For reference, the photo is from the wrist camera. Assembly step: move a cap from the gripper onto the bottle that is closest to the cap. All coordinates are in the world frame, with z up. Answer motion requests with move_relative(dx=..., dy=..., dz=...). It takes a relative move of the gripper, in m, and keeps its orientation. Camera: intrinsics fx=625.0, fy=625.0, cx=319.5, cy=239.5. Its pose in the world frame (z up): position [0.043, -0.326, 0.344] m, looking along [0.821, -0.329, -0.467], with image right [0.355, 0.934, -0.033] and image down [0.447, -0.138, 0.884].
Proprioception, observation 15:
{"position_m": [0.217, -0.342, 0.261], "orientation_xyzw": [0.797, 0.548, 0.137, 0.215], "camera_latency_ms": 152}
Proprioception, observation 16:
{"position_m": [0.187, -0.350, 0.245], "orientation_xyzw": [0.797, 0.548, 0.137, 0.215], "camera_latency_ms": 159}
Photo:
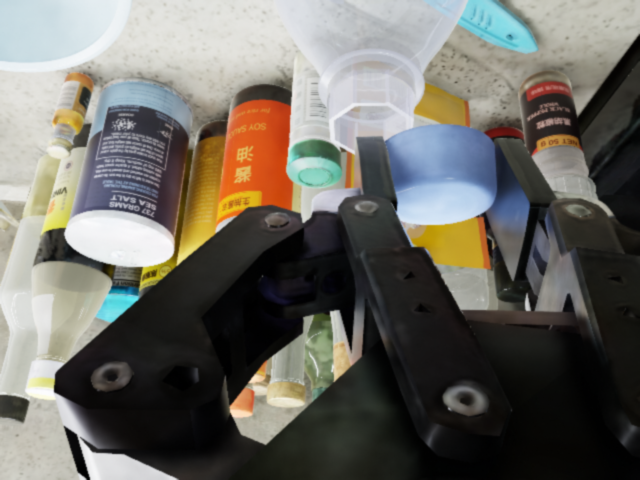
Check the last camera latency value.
159 ms

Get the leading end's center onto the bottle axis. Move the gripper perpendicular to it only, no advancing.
move_relative(dx=0.003, dy=-0.019, dz=0.000)

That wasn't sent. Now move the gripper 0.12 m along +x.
move_relative(dx=0.120, dy=0.000, dz=0.000)
